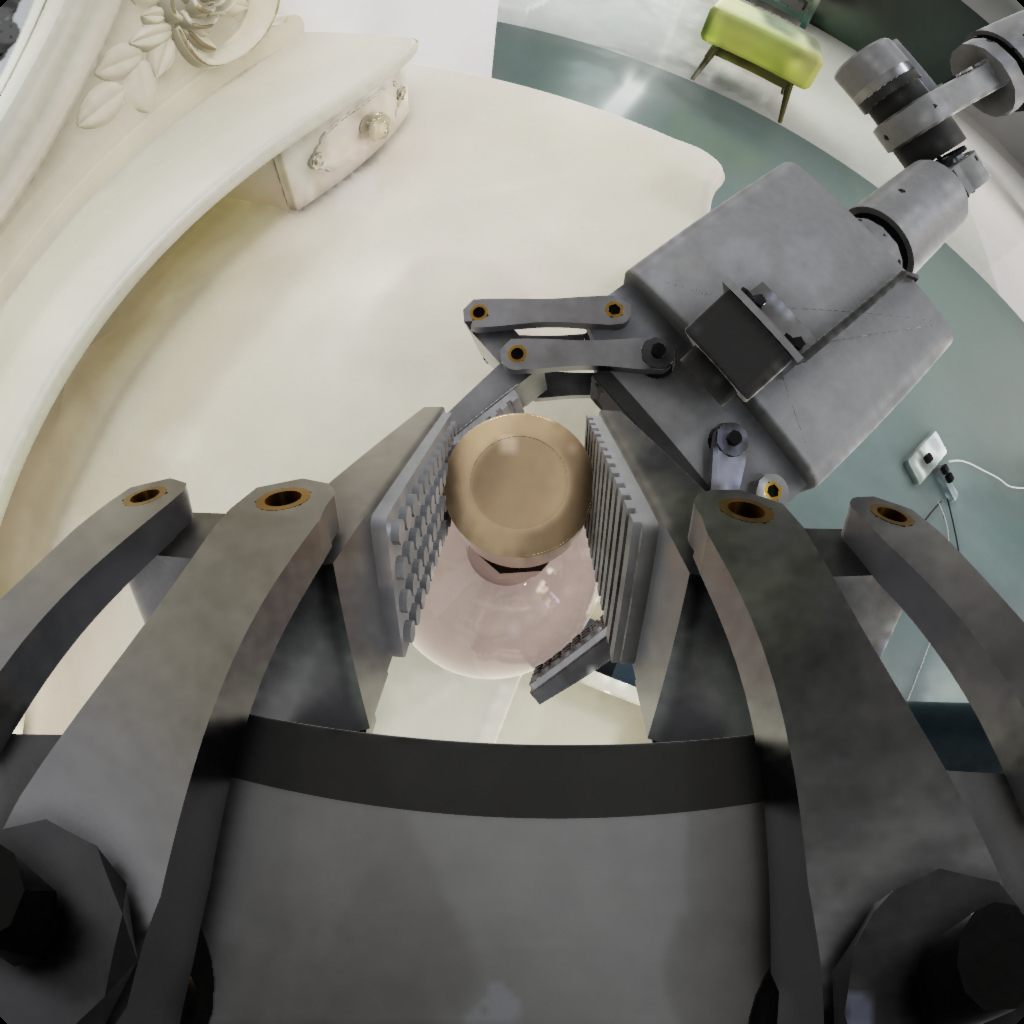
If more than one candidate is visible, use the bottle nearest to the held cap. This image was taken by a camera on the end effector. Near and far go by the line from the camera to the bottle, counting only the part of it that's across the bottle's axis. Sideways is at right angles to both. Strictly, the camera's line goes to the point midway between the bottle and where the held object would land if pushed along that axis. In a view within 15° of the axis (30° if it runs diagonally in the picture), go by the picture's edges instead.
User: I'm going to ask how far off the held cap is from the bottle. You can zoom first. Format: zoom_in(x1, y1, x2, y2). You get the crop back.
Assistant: zoom_in(420, 400, 630, 610)
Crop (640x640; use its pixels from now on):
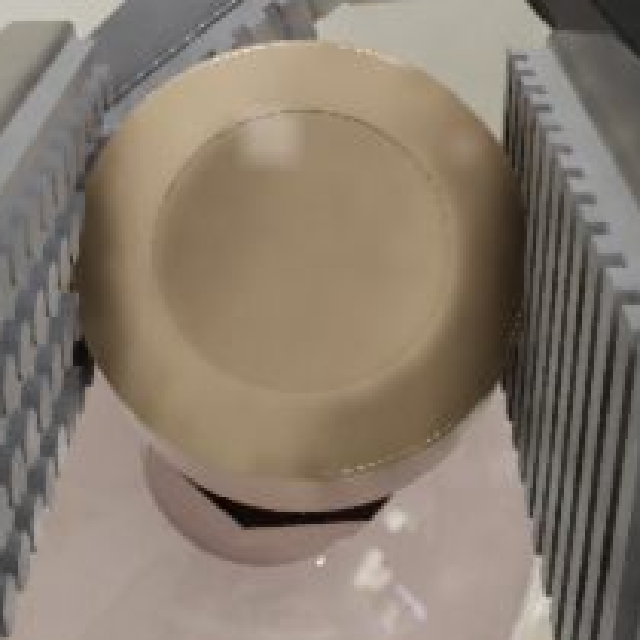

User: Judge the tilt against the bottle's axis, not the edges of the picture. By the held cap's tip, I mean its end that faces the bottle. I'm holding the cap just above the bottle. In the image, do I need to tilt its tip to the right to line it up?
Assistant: No

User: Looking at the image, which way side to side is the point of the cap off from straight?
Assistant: Right

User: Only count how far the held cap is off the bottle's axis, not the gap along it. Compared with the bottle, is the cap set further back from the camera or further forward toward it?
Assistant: Further back

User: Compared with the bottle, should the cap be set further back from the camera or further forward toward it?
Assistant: Further forward

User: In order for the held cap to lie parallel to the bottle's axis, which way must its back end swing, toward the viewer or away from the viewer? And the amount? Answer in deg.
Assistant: Away, 4°

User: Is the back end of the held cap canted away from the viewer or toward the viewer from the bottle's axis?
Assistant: Toward
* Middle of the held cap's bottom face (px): (304, 309)
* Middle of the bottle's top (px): (296, 374)
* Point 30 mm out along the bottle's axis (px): (358, 246)
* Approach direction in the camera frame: [-0.10, 0.25, 0.96]
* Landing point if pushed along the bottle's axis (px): (296, 328)
